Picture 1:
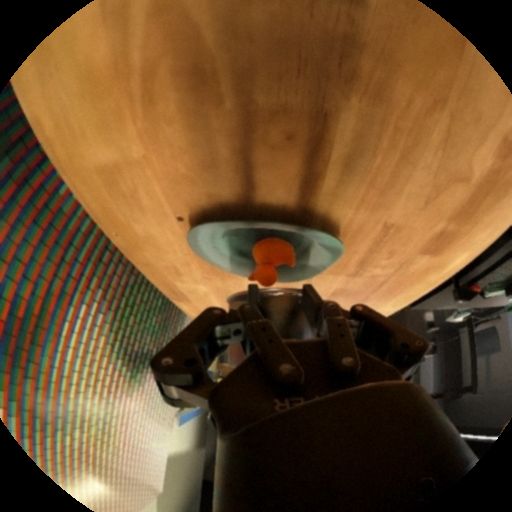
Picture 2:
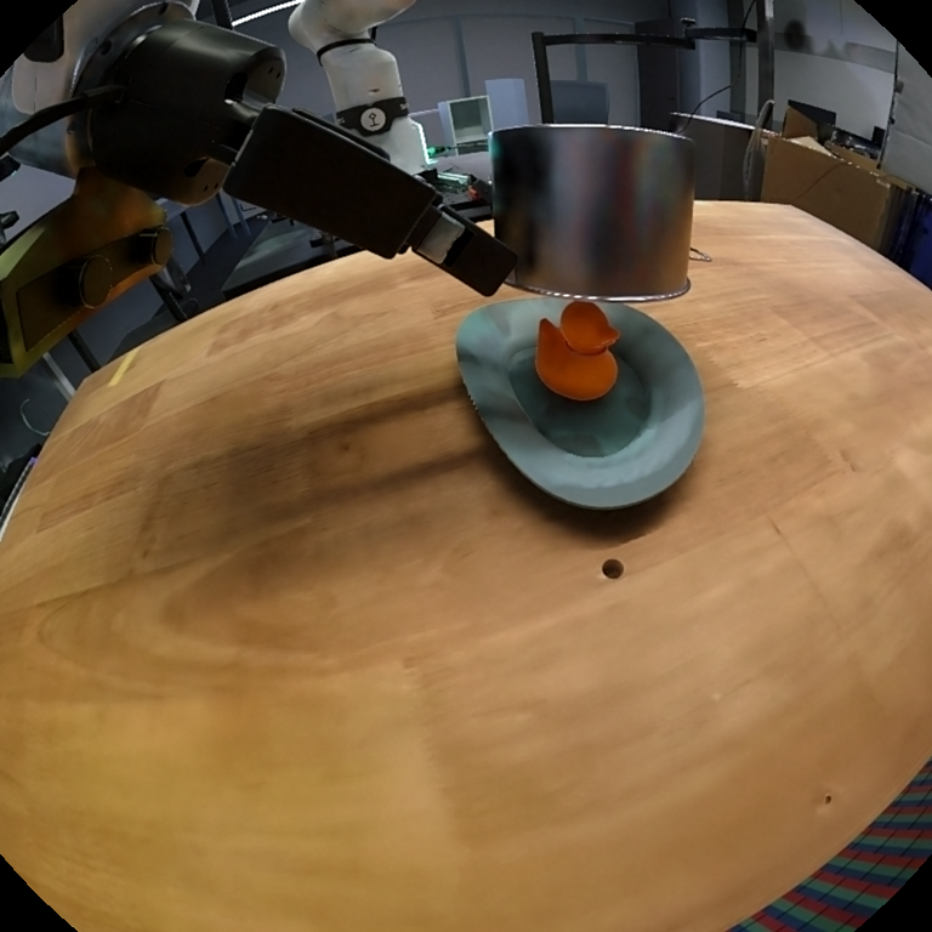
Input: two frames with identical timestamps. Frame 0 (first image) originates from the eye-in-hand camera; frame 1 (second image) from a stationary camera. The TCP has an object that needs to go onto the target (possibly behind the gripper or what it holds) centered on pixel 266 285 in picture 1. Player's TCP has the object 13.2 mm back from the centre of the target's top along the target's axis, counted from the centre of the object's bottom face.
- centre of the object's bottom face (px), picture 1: [271, 300]
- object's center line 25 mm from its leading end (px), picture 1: [272, 323]
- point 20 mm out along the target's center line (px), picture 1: [264, 303]
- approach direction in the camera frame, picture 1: [0.11, -0.85, 0.51]
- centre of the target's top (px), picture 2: [582, 304]
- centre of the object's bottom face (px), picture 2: [591, 271]
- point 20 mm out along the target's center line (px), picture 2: [583, 266]
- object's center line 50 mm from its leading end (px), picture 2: [591, 169]
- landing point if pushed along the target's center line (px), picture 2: [591, 294]
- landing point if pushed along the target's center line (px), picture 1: [272, 288]
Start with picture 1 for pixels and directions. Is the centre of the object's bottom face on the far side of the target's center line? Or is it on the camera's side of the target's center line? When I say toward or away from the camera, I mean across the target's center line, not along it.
far side
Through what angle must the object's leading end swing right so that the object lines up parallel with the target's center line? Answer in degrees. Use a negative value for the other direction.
7
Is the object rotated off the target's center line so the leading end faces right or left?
left
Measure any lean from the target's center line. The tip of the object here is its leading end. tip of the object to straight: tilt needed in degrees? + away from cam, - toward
+5°
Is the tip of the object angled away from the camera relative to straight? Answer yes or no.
no
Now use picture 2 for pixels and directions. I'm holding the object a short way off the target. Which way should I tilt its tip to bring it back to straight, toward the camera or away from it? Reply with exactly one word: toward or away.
away
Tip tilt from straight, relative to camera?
8° toward the camera.
